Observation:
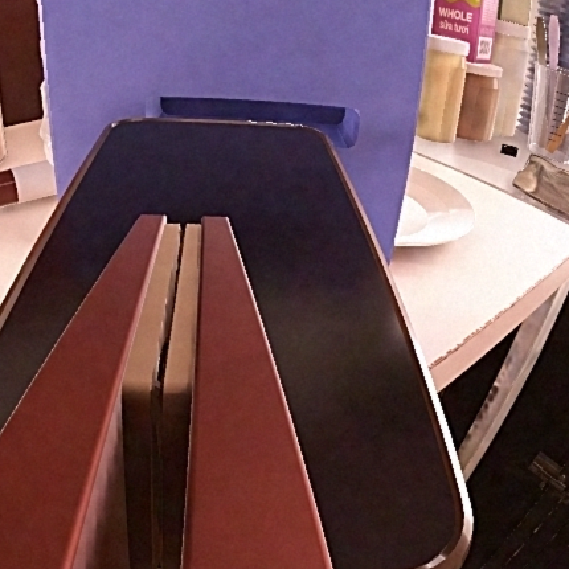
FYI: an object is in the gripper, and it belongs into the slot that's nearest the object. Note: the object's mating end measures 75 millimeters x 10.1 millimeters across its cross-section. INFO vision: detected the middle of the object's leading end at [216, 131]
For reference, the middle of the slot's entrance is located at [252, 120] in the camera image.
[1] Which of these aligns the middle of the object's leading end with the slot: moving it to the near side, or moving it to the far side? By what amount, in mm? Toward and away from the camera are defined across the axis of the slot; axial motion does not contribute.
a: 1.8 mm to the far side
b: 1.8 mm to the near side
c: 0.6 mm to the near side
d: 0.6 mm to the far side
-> b

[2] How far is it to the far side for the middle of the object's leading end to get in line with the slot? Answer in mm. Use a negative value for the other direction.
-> -1.8

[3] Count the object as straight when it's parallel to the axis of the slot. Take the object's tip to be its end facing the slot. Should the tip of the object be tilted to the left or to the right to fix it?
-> The tip should be tilted to the right.

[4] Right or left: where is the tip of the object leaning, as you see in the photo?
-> left

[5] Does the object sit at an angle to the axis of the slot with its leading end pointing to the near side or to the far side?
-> Near side

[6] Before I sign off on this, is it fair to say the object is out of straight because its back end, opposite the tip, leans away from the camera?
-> Yes

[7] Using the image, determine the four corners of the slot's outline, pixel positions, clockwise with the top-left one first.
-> [144, 96], [361, 109], [356, 149], [146, 136]

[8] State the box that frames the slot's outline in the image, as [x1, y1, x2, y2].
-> [144, 96, 361, 149]

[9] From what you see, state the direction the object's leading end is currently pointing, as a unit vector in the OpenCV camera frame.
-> [0.09, -0.61, 0.78]
